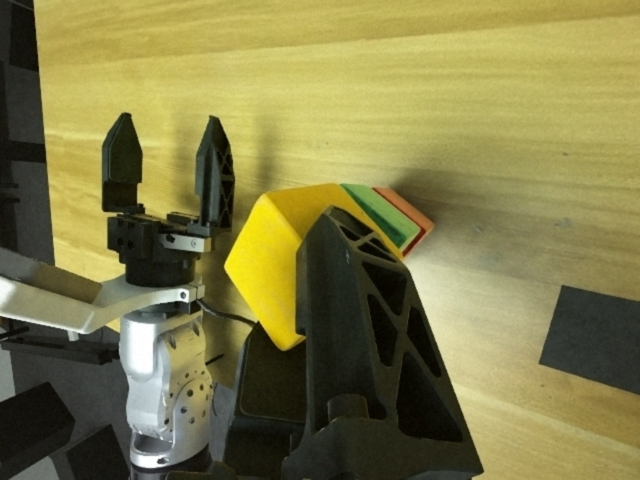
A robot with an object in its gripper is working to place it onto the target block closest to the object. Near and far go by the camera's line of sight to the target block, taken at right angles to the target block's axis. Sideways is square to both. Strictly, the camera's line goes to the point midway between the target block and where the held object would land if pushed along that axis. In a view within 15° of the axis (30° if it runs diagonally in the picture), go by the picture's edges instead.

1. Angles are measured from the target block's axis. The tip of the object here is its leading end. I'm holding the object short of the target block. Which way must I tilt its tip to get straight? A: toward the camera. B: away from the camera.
B
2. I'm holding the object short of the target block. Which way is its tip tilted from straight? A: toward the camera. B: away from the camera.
A
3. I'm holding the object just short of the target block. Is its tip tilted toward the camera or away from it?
Toward the camera.
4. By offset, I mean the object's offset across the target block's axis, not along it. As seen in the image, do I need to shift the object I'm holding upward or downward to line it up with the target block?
upward
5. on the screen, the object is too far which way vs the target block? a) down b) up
a
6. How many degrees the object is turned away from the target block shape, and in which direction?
6° clockwise
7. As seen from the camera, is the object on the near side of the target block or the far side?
near
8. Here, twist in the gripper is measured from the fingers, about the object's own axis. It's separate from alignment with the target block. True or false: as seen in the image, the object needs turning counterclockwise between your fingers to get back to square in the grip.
True
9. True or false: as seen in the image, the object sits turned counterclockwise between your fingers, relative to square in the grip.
False
